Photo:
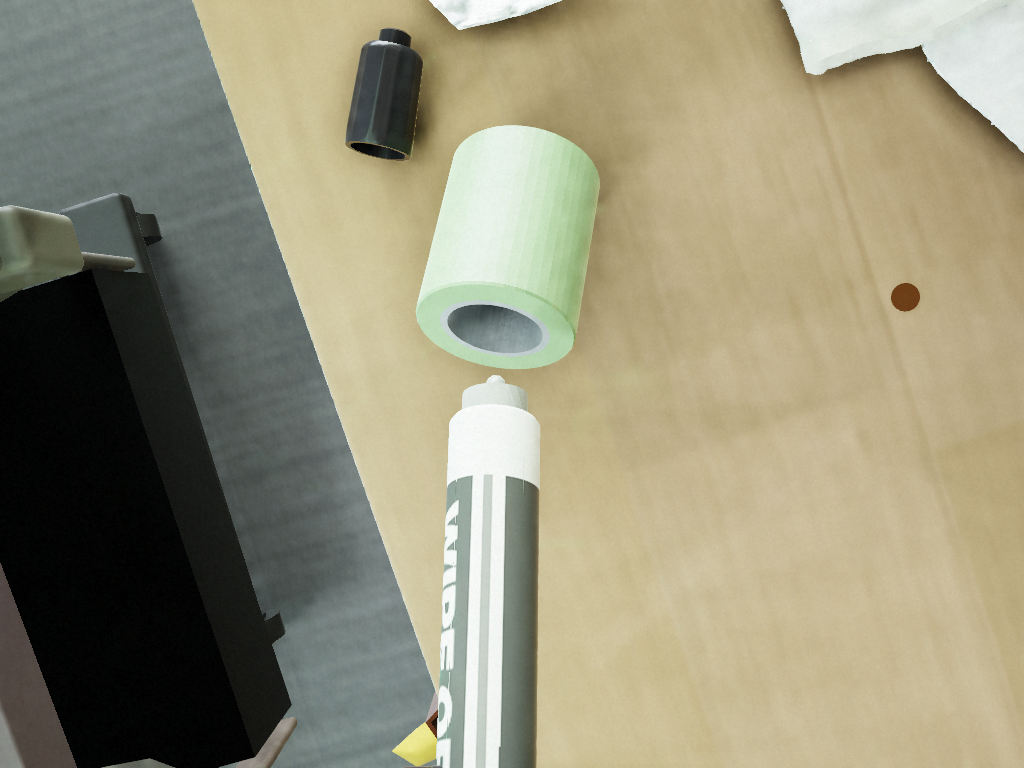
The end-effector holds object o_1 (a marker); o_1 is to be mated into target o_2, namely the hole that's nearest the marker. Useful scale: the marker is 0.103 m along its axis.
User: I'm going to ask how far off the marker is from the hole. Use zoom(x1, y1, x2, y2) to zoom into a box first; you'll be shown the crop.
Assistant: zoom(310, 190, 820, 700)
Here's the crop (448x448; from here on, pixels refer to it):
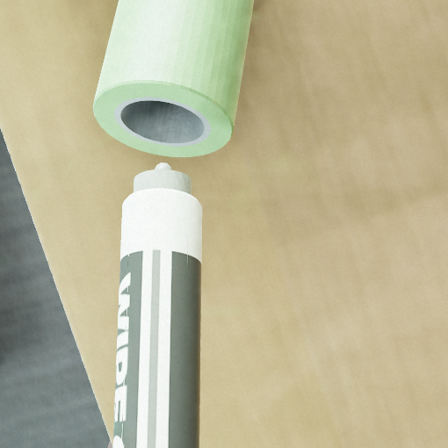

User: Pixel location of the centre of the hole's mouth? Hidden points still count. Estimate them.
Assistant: (162, 122)

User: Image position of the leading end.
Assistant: (163, 163)

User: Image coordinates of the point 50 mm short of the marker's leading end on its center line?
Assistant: (157, 385)

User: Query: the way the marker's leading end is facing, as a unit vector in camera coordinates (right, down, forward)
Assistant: [0.02, -0.92, 0.40]

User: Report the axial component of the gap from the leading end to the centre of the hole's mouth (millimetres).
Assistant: 13.8 mm

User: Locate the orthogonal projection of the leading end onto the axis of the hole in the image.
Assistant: (152, 172)

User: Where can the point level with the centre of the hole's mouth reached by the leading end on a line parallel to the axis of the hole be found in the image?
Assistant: (173, 112)

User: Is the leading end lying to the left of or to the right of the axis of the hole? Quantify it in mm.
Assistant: right, 2.1 mm

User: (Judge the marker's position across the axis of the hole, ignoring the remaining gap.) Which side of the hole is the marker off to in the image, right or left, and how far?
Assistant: Right, 2.1 mm

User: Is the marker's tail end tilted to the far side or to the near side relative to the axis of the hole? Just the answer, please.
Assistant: far side

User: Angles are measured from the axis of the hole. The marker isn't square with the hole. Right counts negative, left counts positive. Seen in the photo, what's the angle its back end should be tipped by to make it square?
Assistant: 8.8°

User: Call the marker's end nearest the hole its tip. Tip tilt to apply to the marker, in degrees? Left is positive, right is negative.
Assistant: -8.8°

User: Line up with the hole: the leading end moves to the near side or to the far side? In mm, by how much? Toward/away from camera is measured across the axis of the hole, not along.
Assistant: far side, 5.8 mm

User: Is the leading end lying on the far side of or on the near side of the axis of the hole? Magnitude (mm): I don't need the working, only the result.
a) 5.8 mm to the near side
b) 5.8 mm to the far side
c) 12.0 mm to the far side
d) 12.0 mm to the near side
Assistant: a
